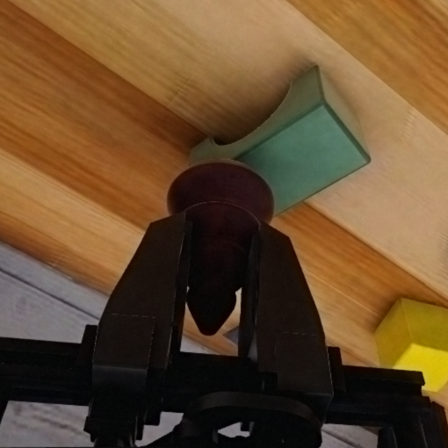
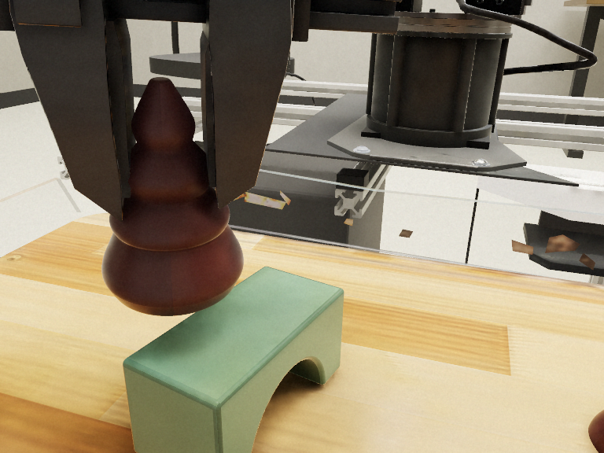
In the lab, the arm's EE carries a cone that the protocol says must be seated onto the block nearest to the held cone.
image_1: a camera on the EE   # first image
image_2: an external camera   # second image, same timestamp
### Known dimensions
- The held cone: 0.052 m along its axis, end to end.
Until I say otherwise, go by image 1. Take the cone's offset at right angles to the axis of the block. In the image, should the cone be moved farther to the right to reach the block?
Yes
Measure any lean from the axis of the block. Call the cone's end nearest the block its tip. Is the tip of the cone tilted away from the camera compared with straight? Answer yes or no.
no
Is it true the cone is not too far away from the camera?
Yes
